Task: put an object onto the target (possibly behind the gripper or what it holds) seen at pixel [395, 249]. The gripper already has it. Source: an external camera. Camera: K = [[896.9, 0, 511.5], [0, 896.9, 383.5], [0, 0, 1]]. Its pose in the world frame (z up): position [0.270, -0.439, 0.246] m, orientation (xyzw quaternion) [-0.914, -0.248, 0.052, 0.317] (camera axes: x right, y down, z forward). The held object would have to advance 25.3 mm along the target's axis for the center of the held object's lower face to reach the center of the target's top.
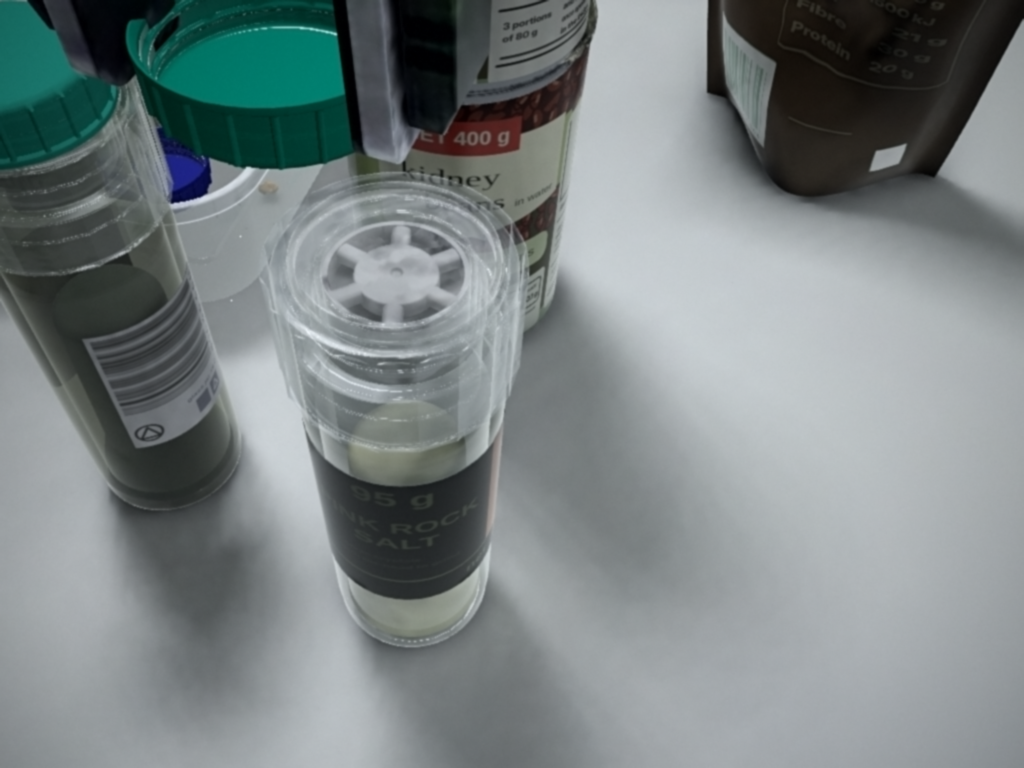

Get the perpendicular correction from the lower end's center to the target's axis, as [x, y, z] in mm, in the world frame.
[18.0, 2.5, 0.0]

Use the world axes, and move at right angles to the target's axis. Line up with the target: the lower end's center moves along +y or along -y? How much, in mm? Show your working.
Move right ≈ 15.4 mm, along [0.77, 0.64, 0.00]
Move farther from the camera ≈ -9.6 mm, along [-0.64, 0.77, 0.00]
y: 15.4 × 0.64 + -9.6 × 0.77 = 2.5 mm
Answer: +y, 2.5 mm

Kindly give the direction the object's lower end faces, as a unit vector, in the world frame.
[-0.01, -0.02, -1.00]

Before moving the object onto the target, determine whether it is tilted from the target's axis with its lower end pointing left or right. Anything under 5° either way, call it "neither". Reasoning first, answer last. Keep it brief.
Lower end at (282, 95)
10 mm back along its center line: (274, 36)
If it were straight, that would be at (272, 37)
The difference has a component of 1.5 px right
At about 7.02 px/mm, that's 1.5 / 7.02 = 0.2 mm
Its back end leans asin(0.2 / 10) = 1° that way, so its lower end points left
Answer: neither

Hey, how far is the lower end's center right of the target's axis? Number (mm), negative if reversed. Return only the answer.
-15.4

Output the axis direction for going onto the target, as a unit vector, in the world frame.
[0.00, 0.00, -1.00]

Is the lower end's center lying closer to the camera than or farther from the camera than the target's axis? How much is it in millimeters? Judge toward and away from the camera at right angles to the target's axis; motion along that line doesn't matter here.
Farther, 9.6 mm

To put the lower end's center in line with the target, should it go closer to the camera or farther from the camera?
Closer
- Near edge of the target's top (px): (408, 331)
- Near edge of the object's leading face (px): (286, 178)
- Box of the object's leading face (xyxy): [149, 27, 409, 177]
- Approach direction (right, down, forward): [-0.06, 0.60, 0.79]
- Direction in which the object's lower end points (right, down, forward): [-0.08, 0.62, 0.78]
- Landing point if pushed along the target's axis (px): (302, 218)
